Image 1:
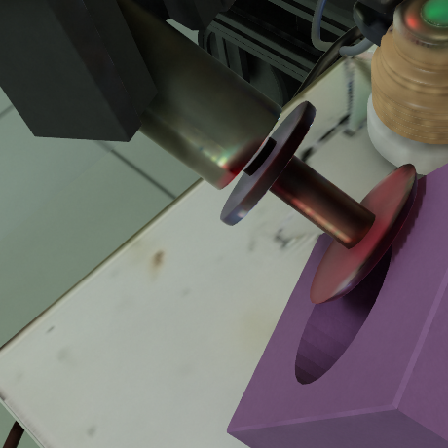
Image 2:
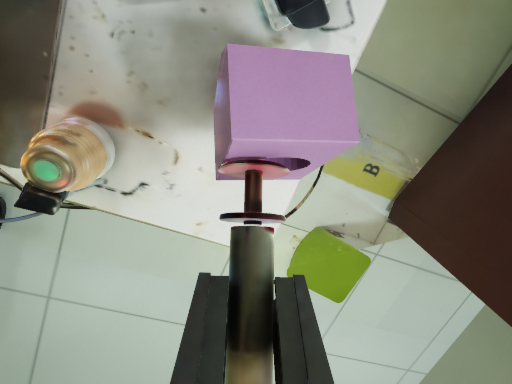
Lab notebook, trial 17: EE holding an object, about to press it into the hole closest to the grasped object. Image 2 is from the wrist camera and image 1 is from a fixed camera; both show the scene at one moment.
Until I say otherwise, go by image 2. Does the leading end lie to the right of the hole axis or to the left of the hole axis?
Left
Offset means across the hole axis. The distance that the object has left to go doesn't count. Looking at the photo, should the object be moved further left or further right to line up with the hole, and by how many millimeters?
Further right, 10.4 mm
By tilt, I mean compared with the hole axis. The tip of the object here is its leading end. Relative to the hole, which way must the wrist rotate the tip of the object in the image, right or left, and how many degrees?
Left, 4.6 degrees
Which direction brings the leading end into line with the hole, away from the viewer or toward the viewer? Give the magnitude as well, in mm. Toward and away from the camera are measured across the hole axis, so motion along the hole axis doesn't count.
8.2 mm away
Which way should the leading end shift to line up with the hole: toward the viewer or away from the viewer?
Away
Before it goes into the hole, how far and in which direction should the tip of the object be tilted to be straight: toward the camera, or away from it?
1.7° toward the camera
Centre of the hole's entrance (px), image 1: [342, 304]
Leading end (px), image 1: [371, 239]
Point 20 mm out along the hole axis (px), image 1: [253, 248]
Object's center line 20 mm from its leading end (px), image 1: [285, 176]
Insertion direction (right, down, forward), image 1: [0.85, 0.53, 0.01]
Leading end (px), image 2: [254, 166]
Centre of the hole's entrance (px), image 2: [275, 165]
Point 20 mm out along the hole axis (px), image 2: [278, 205]
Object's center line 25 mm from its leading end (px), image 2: [252, 220]
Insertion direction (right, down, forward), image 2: [-0.06, -0.98, 0.17]
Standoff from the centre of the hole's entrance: 2.0 mm
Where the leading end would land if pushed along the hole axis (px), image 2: [253, 162]
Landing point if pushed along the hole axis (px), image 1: [380, 245]
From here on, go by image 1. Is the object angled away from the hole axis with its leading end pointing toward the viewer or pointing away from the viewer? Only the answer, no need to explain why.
Toward
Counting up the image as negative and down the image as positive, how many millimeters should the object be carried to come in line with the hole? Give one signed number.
+13.2 mm
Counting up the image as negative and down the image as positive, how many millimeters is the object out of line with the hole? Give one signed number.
-13.2 mm
